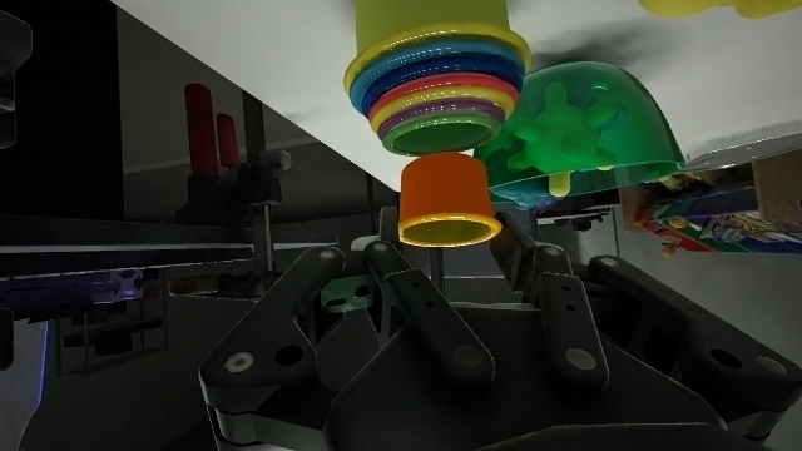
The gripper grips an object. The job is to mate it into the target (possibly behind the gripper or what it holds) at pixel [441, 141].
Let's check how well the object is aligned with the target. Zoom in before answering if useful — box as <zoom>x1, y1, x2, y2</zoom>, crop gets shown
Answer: <zoom>330, 90, 530, 290</zoom>
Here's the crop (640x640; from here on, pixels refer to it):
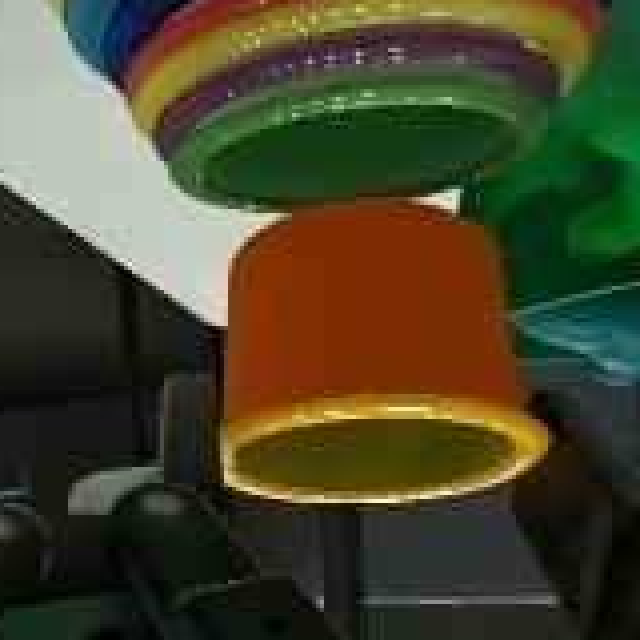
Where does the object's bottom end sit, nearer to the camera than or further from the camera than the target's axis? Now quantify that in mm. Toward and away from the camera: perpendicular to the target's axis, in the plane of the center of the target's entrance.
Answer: further, 12.5 mm
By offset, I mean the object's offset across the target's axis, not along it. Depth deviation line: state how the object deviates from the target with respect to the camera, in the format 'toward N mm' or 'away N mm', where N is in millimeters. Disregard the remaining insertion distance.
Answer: away 12.5 mm
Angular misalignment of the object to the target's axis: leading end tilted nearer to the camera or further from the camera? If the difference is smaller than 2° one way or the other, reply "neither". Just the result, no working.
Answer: further
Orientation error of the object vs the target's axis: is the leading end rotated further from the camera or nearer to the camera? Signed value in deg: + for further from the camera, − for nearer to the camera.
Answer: 13.9
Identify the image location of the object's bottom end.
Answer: [361, 256]
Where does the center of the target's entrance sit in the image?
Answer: [356, 164]
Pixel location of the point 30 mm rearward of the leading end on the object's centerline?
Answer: [369, 439]
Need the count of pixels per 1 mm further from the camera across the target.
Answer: 2.0
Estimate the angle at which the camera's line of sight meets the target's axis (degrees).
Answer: 73.3°
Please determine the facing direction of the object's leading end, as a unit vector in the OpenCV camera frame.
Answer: [-0.01, -0.95, 0.30]
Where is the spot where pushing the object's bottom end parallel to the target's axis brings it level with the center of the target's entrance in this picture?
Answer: [354, 188]
